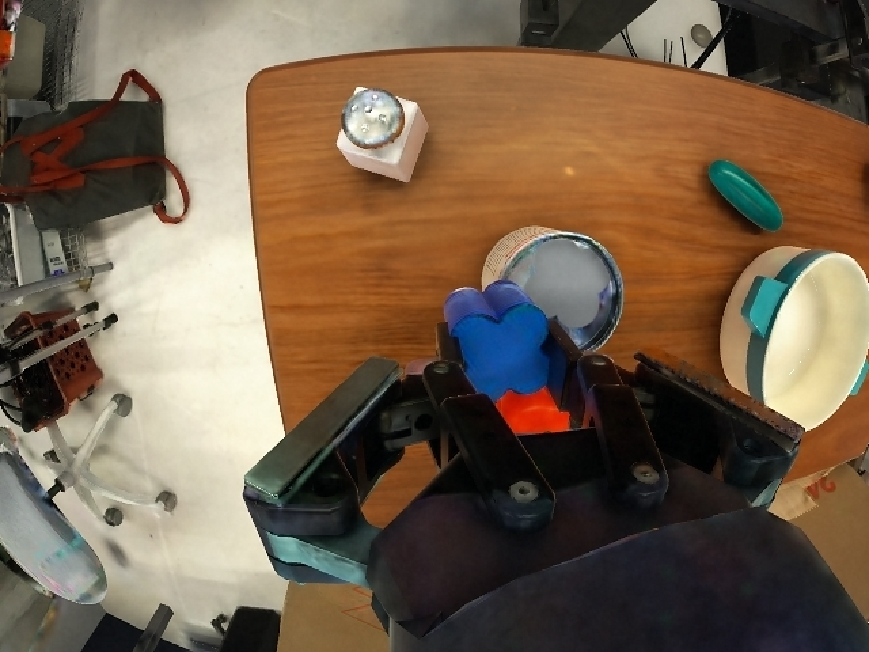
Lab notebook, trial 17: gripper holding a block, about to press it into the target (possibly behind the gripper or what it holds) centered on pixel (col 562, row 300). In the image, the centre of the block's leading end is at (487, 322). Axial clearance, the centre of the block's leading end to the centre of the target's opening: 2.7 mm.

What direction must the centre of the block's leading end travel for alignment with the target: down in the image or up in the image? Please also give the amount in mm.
9.8 mm up
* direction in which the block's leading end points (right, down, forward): [-0.04, -0.32, 0.95]

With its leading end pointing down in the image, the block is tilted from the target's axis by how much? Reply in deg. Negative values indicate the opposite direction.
-3
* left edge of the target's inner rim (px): (501, 300)
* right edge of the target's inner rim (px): (617, 301)

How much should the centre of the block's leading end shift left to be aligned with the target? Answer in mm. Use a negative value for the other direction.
-35.5

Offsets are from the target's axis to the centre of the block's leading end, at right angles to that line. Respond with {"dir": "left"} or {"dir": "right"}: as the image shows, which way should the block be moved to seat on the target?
{"dir": "right"}
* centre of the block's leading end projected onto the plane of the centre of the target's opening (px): (486, 320)
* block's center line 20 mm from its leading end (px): (494, 337)
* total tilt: 4°
